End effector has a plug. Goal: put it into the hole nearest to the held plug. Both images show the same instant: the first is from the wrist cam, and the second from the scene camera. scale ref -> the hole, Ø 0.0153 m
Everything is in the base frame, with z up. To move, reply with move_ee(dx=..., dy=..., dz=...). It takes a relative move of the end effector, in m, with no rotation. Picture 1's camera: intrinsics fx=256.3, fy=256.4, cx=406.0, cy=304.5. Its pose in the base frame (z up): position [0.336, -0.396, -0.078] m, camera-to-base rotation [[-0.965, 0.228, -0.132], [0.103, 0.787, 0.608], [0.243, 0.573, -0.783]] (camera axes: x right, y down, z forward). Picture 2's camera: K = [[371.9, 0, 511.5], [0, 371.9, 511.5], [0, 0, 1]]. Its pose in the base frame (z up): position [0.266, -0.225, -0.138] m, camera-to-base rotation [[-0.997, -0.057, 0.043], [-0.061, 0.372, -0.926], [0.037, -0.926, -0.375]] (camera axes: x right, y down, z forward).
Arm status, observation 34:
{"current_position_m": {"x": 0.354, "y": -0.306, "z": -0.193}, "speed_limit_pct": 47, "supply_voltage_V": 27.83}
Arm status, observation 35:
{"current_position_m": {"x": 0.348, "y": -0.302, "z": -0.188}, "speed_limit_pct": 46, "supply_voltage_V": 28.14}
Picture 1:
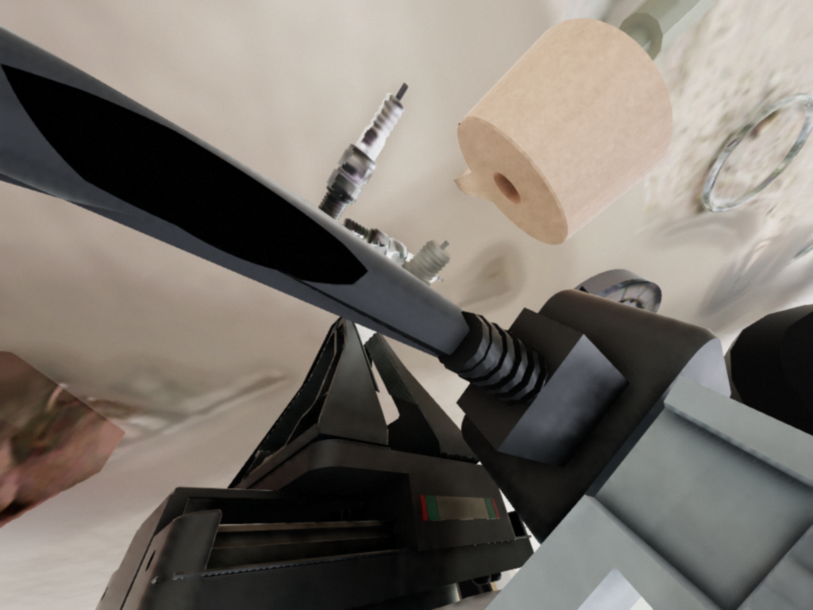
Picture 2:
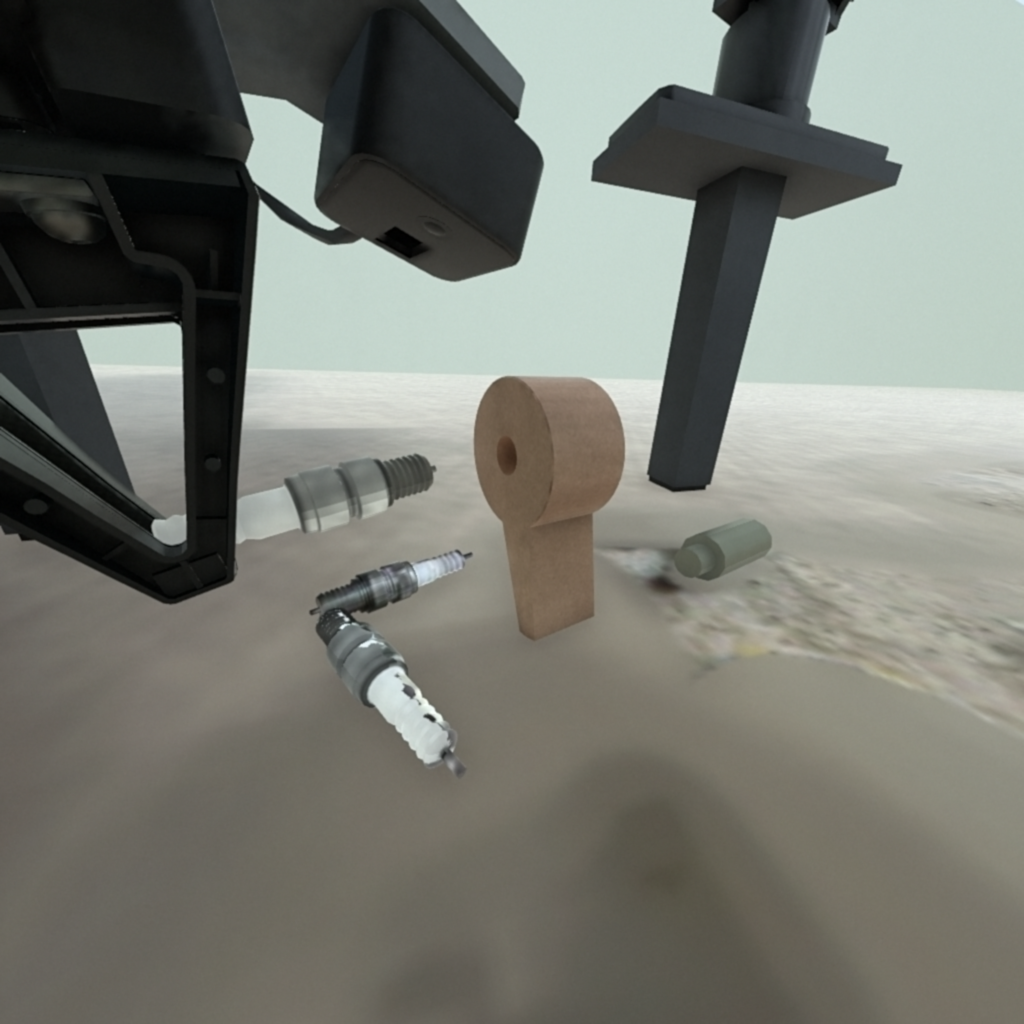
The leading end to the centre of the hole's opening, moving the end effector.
move_ee(dx=-0.023, dy=-0.017, dz=0.001)
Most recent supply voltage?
28.14 V
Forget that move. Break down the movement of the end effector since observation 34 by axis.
{"x": -0.006, "y": 0.004, "z": 0.005}
